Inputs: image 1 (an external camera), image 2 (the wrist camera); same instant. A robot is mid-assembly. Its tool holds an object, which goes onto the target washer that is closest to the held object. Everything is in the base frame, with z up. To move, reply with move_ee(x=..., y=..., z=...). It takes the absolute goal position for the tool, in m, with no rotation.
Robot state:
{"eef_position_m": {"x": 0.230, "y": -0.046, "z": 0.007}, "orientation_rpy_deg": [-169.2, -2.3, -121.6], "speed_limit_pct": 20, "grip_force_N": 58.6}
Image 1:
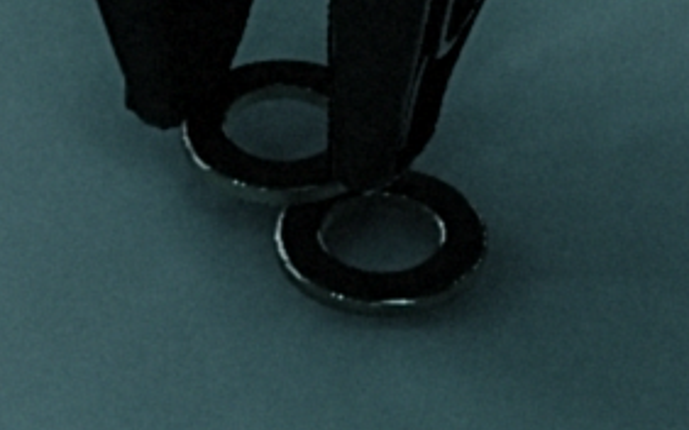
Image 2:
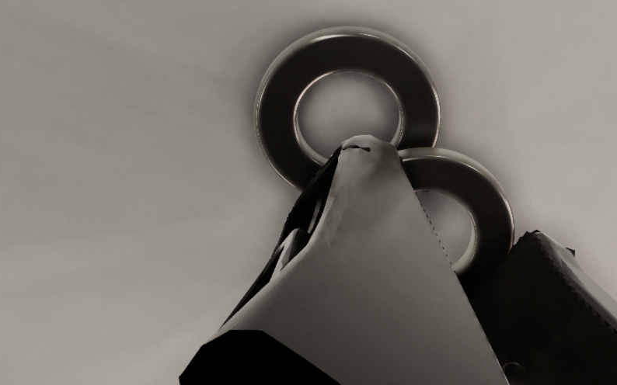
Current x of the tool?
0.230
